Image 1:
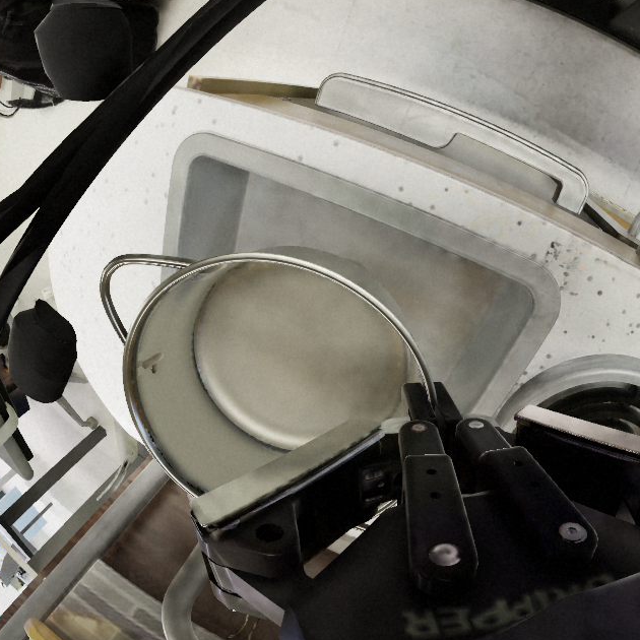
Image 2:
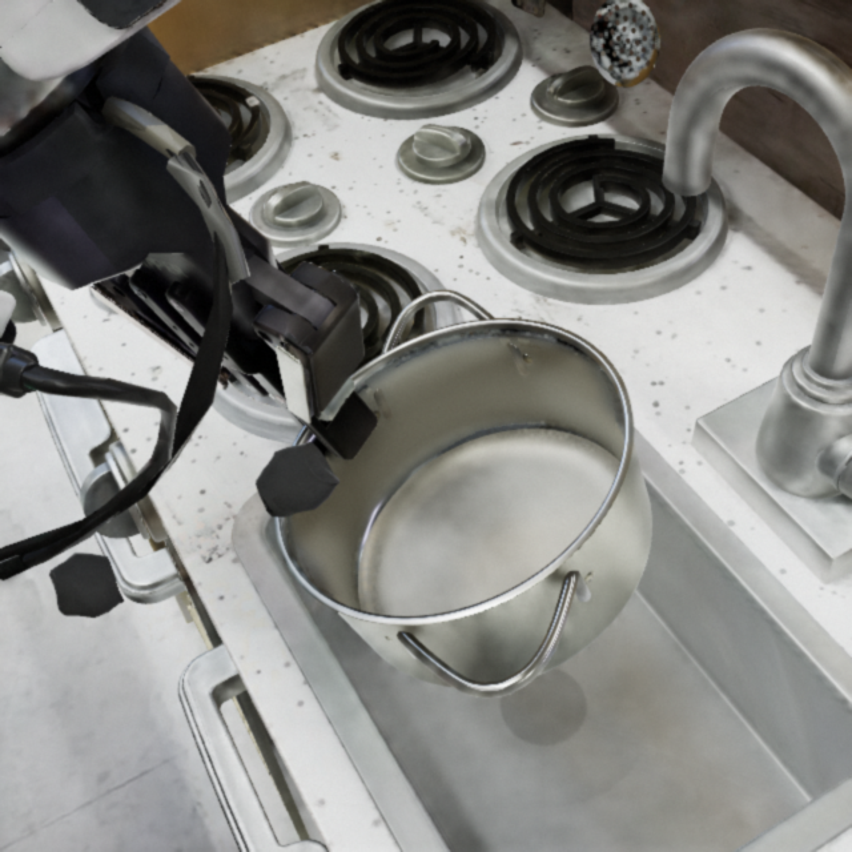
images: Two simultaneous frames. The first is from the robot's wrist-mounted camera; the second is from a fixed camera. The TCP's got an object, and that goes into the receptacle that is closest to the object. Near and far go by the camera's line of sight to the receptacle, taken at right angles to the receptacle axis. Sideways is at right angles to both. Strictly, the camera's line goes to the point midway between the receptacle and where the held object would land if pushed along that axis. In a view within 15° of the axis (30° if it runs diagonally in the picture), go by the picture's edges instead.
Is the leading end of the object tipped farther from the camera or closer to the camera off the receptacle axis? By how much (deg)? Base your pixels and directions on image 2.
closer, 1°

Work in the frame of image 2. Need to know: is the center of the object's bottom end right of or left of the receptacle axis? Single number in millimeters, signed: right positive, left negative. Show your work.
Leading end at [501, 555], receptacle at [541, 623]
Gap along the axis ≈ 48.5 mm
Pushed straight in, it lands at [505, 623]
Its miss has a component of 35.8 px left
Scale that way ≈ 2.46 px/mm
Offset = 35.8 / 2.46 = 14.6 mm
Answer: -14.6
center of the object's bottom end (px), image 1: [298, 357]
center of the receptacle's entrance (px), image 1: [315, 325]
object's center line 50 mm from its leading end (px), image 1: [273, 406]
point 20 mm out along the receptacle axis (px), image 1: [302, 340]
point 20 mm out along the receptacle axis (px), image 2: [541, 597]
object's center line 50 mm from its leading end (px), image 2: [455, 476]
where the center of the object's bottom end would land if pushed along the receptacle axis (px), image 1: [331, 315]

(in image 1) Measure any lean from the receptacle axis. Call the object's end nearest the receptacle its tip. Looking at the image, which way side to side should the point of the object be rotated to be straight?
Right

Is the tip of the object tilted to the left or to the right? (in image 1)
The tip is tilted to the left.
